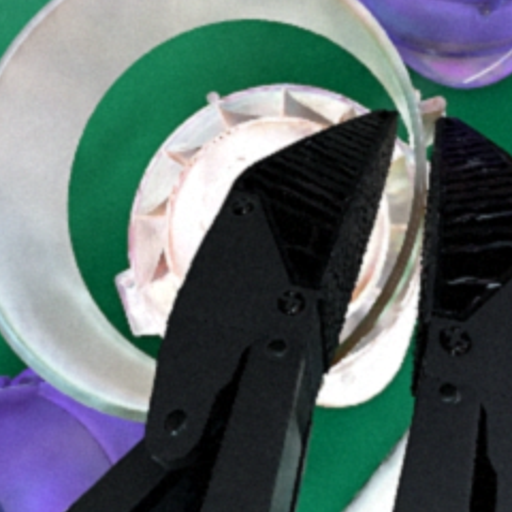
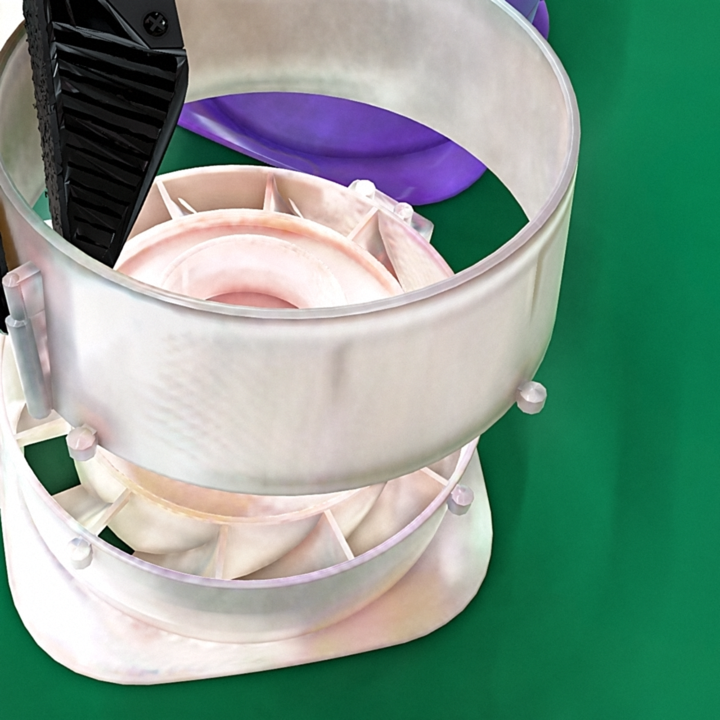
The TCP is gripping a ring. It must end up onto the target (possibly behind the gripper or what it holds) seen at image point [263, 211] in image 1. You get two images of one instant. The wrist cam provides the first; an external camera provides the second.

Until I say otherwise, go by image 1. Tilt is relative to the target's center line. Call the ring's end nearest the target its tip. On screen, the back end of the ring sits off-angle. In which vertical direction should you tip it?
Up
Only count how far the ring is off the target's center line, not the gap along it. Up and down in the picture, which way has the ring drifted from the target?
Up
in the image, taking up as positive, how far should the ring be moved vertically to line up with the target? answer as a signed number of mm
-3 mm
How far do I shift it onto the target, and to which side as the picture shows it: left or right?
6 mm to the right
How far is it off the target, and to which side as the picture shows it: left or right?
6 mm to the left
